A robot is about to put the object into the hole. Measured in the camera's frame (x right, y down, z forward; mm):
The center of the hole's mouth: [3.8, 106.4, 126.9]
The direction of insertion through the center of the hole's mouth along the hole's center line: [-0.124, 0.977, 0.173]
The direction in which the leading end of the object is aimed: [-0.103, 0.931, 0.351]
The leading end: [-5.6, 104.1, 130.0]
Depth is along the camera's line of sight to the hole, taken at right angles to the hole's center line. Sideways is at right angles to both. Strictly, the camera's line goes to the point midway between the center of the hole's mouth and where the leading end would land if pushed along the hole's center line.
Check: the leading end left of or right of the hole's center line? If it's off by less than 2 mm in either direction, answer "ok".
left
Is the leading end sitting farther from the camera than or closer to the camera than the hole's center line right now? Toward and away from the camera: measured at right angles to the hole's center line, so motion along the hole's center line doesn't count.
farther
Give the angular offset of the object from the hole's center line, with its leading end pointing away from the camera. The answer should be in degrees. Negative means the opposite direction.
+11
